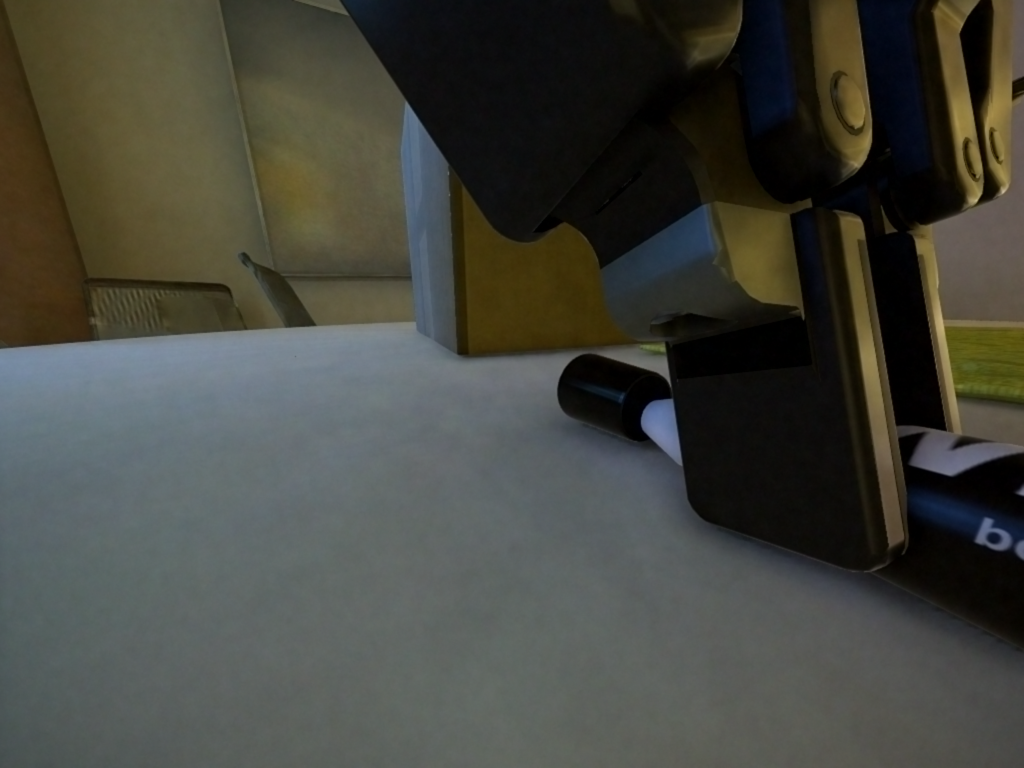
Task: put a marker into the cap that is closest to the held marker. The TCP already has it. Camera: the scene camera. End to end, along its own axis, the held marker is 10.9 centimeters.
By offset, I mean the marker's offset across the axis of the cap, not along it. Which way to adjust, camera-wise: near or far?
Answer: Near.

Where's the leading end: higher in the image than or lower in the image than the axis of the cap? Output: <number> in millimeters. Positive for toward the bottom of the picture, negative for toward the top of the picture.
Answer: 1.5

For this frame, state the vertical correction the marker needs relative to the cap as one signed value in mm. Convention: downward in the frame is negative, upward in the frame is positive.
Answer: +1.5 mm

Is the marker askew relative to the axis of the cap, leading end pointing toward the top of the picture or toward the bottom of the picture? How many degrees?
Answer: Down, 1 degree

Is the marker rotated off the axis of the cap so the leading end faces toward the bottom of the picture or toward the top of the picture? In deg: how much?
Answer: Down, 1 degree
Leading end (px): (654, 417)
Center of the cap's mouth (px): (647, 408)
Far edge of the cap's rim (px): (667, 415)
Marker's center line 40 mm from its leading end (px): (945, 517)
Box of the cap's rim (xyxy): [621, 376, 670, 438]
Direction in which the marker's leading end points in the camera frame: [-0.41, -0.18, 0.89]
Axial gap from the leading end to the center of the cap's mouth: 1.6 mm
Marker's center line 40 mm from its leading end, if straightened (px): (943, 522)
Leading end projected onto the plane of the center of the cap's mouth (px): (648, 415)
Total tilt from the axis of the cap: 1 degree
